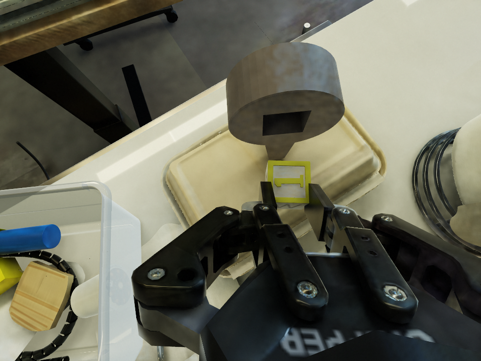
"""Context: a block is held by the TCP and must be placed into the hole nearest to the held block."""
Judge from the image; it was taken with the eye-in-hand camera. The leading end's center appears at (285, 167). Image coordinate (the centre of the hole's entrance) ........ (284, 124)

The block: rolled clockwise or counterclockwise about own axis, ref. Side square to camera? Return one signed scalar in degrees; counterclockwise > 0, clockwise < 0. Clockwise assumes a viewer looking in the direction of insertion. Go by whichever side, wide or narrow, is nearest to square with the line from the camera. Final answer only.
-7.9

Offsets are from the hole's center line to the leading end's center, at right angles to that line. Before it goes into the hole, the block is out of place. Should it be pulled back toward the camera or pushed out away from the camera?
Pulled back

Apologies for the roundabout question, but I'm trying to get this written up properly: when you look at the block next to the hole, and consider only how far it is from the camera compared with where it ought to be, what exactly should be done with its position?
Move it closer to the camera

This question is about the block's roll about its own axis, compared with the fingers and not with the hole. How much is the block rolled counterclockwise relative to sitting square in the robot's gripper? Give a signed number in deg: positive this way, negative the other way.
3.2

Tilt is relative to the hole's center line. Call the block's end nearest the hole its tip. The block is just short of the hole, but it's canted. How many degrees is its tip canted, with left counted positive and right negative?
-5.9°

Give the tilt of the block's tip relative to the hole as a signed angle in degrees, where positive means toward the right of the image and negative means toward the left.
+5.9°
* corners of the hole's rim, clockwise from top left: (263, 115), (311, 110), (302, 132), (262, 135)
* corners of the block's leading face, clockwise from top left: (267, 160), (310, 161), (301, 173), (265, 172)
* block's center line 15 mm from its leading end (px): (286, 187)
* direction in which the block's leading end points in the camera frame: [0.04, -0.97, 0.25]
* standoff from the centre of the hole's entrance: 28 mm
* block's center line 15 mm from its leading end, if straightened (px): (288, 187)
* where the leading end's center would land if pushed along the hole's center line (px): (281, 132)
